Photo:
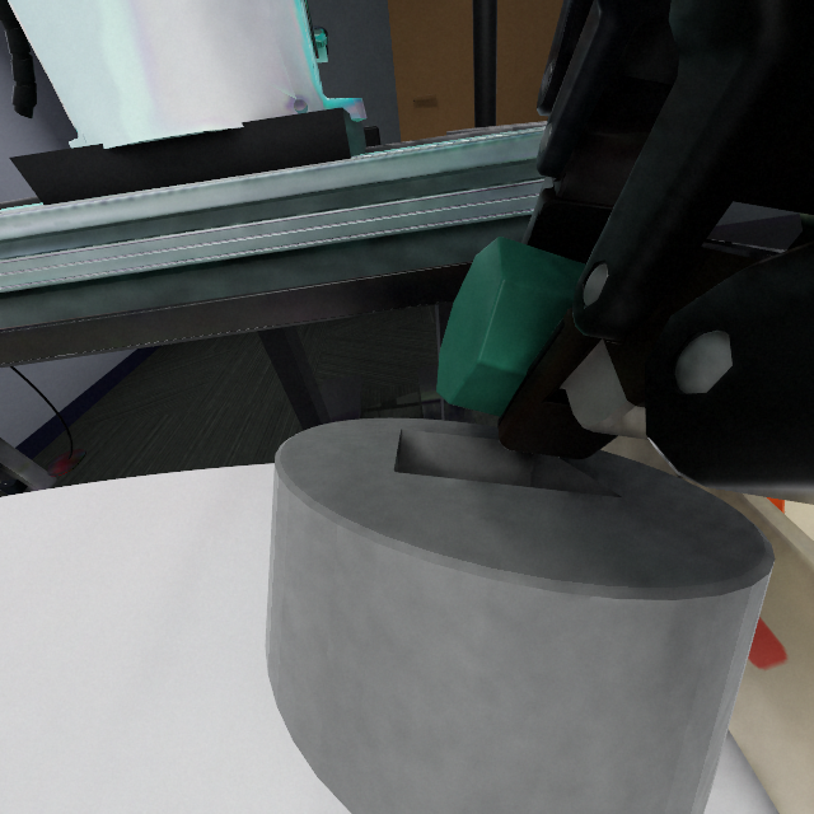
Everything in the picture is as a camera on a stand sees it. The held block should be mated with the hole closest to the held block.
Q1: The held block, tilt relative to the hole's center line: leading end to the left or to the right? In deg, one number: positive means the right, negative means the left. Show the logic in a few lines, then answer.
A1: Leading end at (513, 416)
30 mm back along its center line: (553, 299)
If it were straight, that would be at (531, 297)
The difference has a component of 22.0 px to the right
At about 4.39 px/mm, that's 22.0 / 4.39 = 5.0 mm
Its rear end leans asin(5.0 / 30) = 10° that way, so its leading end points to the left
=> -10
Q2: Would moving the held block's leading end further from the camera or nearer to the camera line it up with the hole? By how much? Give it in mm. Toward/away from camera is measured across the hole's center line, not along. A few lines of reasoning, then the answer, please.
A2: Leading end at (513, 416), hole at (483, 454)
Gap along the axis ≈ 9.0 mm
Pushed straight in, it lands at (508, 450)
Its miss has a component of 8.5 px further from the camera
Scale that way ≈ 0.92 px/mm
Offset = 8.5 / 0.92 = 9.2 mm
=> Nearer, 9.2 mm
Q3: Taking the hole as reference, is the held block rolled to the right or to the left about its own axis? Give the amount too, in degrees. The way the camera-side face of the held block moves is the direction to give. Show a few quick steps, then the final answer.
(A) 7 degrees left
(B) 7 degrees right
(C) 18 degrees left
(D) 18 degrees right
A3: Across its leading end, its midline runs from (440, 398) to (581, 433)
Matched to the hole, that would run from (439, 396) to (586, 436)
So it's rolled about 7° to the right
=> B
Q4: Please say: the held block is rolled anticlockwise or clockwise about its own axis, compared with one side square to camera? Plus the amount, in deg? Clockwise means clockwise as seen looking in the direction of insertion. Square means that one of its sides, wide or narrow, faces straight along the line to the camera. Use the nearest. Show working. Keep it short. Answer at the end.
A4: Across its leading end, its midline runs from (440, 398) to (581, 433)
Square to the camera, that would run from (442, 394) to (596, 442)
So it's rolled about 26° anticlockwise
=> Anticlockwise, 26 degrees
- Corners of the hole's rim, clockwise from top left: (401, 429), (538, 444), (623, 497), (391, 472)
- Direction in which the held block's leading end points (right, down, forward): [-0.26, 0.95, 0.18]
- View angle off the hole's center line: 76 degrees
